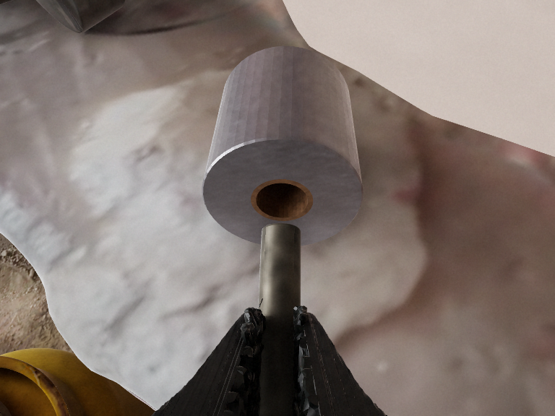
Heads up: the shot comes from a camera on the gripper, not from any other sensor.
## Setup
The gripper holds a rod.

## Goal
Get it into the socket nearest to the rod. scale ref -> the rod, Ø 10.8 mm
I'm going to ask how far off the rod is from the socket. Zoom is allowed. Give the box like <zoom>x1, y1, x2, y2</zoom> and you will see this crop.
<zoom>140, 146, 410, 416</zoom>
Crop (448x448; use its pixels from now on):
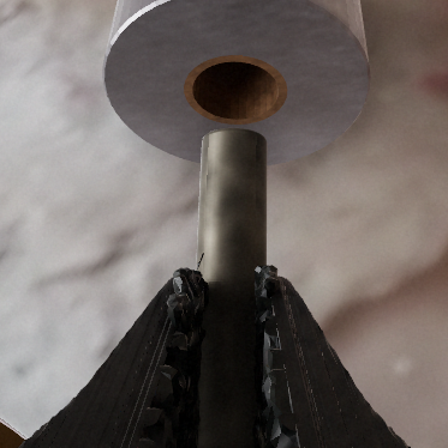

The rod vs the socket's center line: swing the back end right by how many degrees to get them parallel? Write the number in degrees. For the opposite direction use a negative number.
-1

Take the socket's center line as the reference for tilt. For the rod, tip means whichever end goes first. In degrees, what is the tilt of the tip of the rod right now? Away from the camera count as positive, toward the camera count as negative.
-17°

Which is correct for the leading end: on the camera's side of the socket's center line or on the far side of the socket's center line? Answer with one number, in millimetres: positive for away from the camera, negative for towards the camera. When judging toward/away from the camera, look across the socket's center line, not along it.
-0.4
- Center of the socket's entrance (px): (235, 91)
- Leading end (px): (234, 138)
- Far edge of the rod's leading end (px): (234, 149)
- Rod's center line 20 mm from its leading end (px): (231, 258)
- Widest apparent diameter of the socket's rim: 86 px
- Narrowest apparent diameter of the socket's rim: 57 px
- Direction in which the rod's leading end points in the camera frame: [0.03, -0.91, 0.41]
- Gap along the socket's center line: 10.8 mm
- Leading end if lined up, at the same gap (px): (233, 139)
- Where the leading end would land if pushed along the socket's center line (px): (236, 90)
